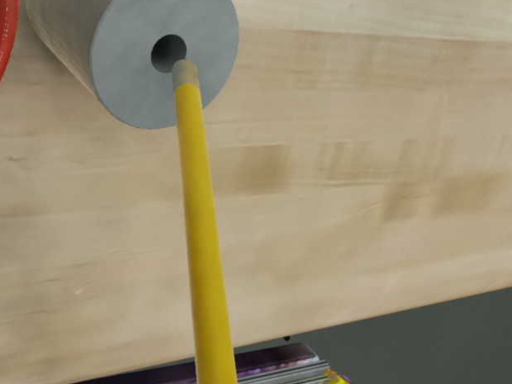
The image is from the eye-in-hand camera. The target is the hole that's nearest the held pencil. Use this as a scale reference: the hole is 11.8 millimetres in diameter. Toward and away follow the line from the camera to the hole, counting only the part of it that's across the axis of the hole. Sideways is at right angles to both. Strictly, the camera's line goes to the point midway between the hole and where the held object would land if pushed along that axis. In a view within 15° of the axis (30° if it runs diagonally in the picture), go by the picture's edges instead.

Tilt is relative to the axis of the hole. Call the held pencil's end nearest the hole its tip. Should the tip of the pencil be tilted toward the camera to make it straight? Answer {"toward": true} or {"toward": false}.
{"toward": true}

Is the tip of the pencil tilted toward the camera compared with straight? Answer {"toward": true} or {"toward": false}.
{"toward": false}

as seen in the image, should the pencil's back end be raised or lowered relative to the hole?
it should be raised.

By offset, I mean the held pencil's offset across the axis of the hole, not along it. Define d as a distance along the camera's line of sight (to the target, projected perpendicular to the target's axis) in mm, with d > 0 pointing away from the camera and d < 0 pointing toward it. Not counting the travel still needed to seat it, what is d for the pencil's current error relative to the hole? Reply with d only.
-2.7

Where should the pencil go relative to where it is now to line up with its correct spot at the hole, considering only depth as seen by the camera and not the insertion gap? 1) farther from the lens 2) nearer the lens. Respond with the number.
1
